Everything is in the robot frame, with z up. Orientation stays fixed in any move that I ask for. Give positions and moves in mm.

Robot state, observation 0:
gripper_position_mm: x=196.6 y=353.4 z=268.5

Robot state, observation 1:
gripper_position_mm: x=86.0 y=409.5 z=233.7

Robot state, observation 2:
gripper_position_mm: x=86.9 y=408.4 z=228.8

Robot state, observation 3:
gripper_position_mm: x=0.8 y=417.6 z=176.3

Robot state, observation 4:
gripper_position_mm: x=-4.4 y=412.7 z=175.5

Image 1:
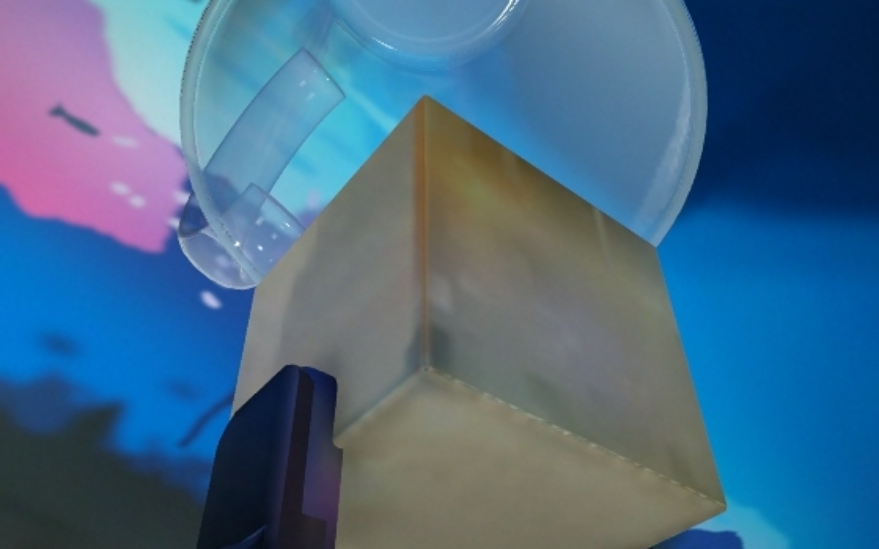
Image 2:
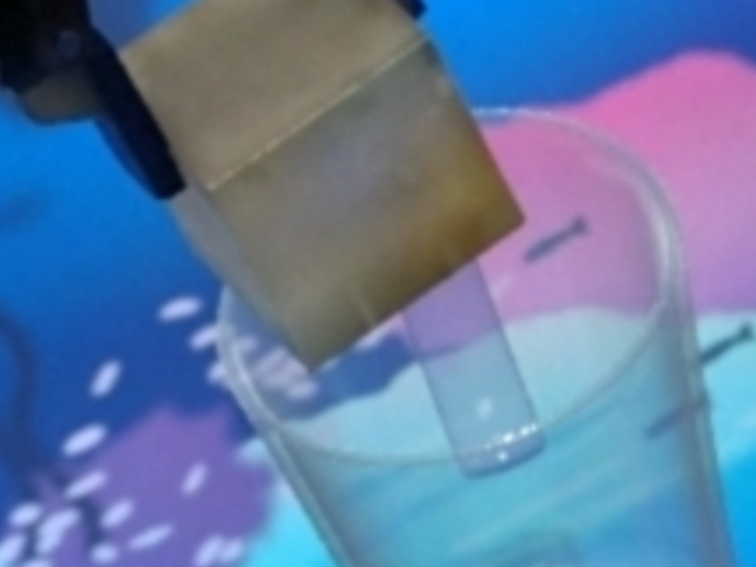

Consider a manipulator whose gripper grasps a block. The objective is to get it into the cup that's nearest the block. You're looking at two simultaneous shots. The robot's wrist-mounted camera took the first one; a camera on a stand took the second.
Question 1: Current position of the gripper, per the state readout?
x=-4.4 y=412.7 z=175.5
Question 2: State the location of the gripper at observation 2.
x=86.9 y=408.4 z=228.8
